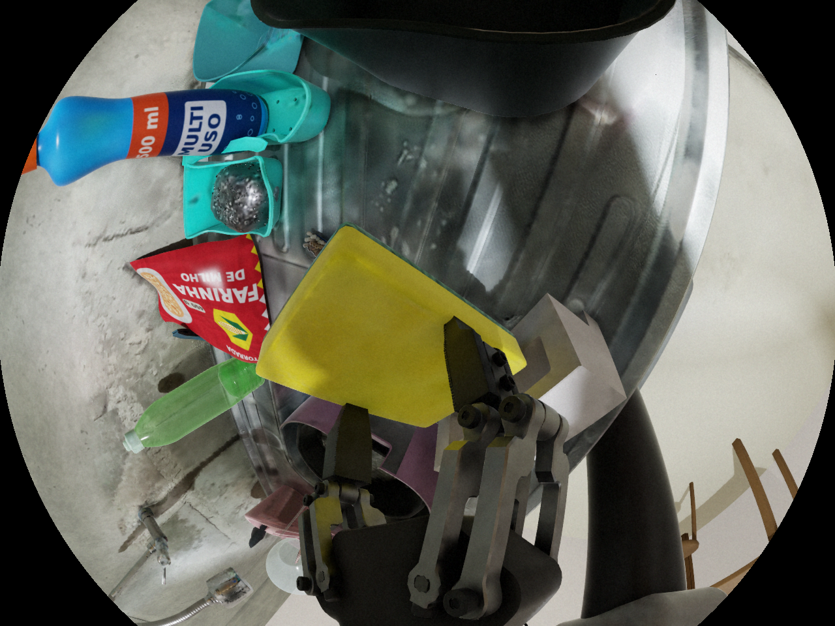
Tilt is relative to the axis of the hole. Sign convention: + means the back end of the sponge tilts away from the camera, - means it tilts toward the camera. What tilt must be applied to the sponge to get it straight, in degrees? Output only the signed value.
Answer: +21
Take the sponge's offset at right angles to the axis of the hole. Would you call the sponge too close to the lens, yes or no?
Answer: No
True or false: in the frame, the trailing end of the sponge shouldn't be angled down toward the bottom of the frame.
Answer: True
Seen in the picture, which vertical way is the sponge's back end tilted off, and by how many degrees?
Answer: Down, 3°
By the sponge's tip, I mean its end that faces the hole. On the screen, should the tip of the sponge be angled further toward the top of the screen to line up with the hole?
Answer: No
